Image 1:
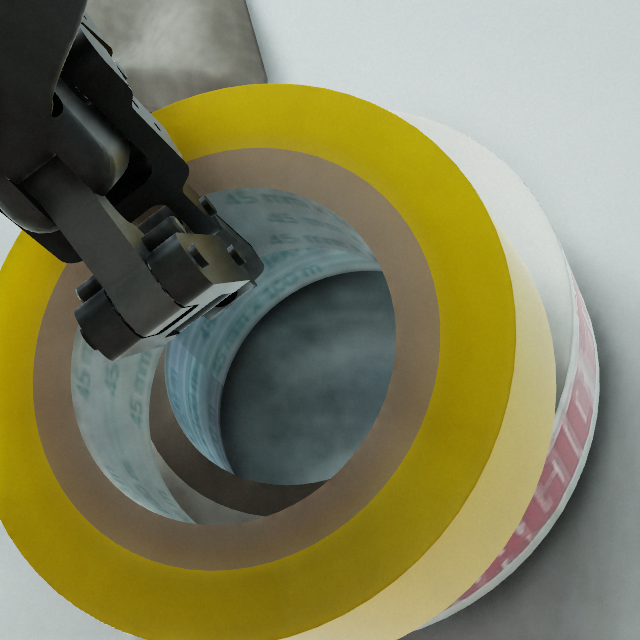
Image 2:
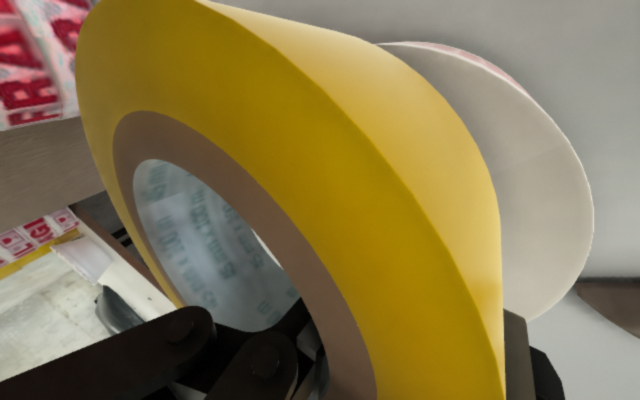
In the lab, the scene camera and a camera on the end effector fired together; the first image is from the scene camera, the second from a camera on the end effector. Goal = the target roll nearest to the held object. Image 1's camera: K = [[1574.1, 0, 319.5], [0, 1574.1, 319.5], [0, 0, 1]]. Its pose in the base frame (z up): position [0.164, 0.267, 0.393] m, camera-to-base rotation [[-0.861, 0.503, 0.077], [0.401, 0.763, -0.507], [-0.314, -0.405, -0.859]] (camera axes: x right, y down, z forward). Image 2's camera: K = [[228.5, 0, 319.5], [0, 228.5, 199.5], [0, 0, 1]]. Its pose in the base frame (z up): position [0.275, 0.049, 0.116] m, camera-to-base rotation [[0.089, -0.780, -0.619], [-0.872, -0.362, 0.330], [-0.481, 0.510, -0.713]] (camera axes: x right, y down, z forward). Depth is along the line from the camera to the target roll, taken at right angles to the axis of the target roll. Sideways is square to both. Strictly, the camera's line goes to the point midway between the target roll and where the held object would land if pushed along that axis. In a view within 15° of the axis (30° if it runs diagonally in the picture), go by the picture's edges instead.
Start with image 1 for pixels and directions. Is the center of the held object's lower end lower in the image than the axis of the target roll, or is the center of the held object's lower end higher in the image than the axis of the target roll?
lower
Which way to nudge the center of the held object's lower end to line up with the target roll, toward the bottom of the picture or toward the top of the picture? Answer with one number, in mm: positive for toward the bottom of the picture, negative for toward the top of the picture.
-22
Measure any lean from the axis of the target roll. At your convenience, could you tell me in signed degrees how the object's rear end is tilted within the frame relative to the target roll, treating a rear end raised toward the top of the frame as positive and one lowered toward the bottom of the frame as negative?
-7°
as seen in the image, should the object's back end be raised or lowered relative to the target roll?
it should be raised.
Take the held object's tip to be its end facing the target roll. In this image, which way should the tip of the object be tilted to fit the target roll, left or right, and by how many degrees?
Left, 2 degrees
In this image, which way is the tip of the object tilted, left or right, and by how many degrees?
Right, 2 degrees
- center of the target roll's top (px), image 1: [303, 340]
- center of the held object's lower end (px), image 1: [293, 397]
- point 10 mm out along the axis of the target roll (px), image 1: [290, 324]
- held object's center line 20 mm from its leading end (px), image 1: [263, 375]
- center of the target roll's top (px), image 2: [359, 231]
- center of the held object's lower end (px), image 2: [301, 221]
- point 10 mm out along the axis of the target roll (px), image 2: [351, 246]
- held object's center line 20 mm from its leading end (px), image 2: [267, 249]
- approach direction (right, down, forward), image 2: [0.48, -0.51, 0.71]
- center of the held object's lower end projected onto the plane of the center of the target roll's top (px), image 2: [319, 202]
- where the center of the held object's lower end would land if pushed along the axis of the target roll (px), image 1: [313, 419]
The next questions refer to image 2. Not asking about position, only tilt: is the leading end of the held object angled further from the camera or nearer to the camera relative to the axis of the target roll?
further
